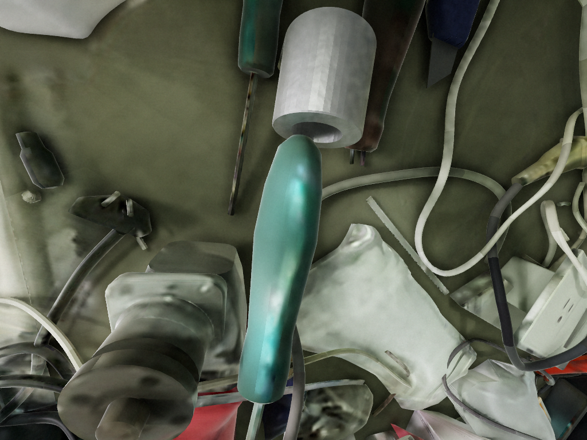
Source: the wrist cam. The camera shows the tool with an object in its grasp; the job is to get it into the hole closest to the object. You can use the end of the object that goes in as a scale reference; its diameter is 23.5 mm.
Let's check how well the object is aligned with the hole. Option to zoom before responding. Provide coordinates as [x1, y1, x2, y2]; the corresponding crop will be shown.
[170, 80, 420, 330]
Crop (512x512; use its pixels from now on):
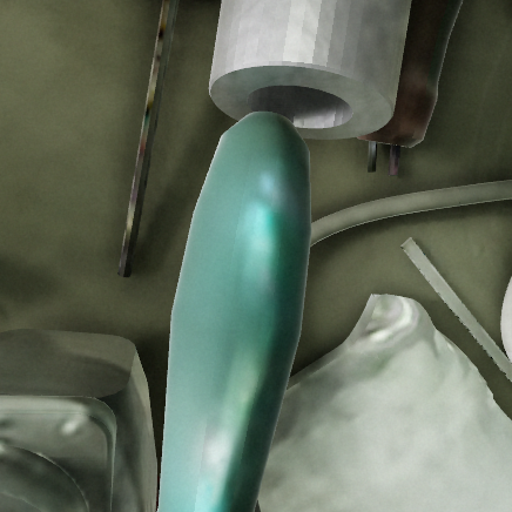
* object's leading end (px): (271, 120)
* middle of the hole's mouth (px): (299, 109)
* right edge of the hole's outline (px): (352, 117)
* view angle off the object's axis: 61°
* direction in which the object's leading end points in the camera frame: [0.18, -0.97, 0.16]
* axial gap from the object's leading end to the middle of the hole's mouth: 0.1 cm
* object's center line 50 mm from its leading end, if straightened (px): (240, 326)
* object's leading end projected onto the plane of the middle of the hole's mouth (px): (272, 114)

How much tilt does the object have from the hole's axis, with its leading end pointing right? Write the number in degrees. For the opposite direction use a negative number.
1

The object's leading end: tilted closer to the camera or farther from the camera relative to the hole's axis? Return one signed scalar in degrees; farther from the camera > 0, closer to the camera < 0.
10

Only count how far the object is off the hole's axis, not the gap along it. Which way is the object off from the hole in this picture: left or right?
left

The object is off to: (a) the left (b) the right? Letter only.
a

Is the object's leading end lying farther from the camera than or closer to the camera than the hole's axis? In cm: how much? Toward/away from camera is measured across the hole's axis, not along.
farther, 0.6 cm
